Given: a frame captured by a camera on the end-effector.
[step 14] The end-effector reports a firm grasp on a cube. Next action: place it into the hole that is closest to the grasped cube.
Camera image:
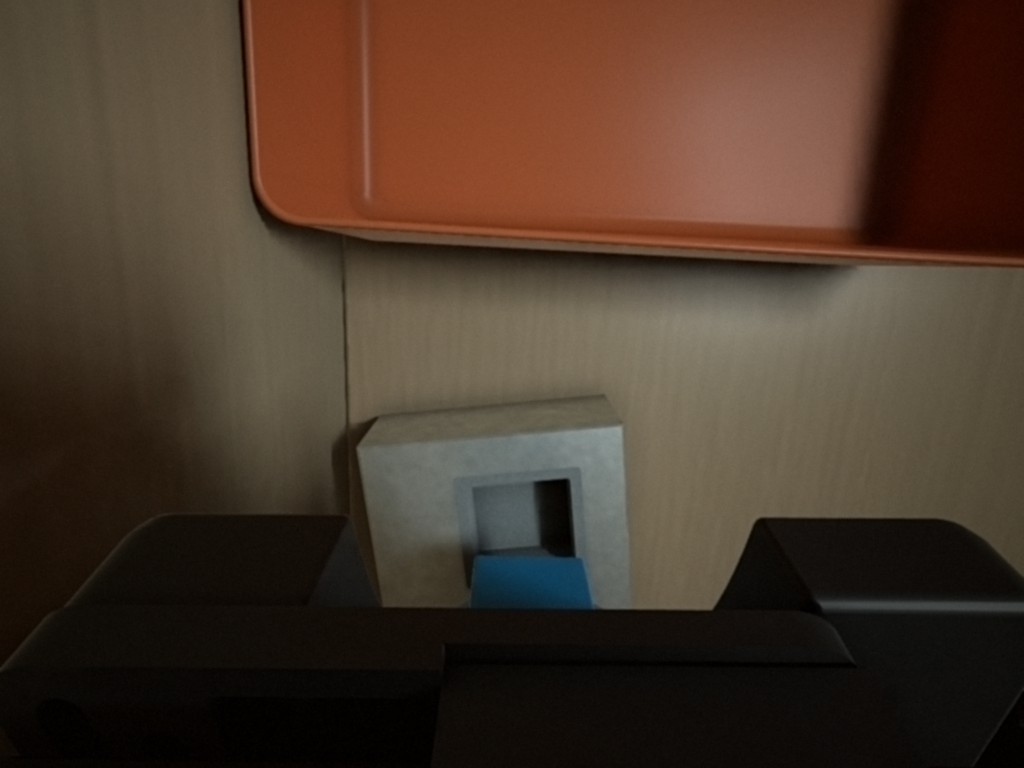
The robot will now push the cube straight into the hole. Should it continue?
Not yet. Twist the cube 7° counterclockwise, as seen from its tail end. Shift the cube 9 mm to the near side. Then slide it straight in.
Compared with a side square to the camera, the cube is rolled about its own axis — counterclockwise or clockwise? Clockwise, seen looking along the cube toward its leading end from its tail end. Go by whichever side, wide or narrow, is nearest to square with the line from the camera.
clockwise
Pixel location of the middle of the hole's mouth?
(522, 529)
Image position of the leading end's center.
(527, 602)
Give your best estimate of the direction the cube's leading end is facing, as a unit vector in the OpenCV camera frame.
[0.00, -0.25, 0.97]
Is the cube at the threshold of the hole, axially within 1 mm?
no
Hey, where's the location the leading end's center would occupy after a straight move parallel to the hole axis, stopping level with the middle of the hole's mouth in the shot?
(525, 555)
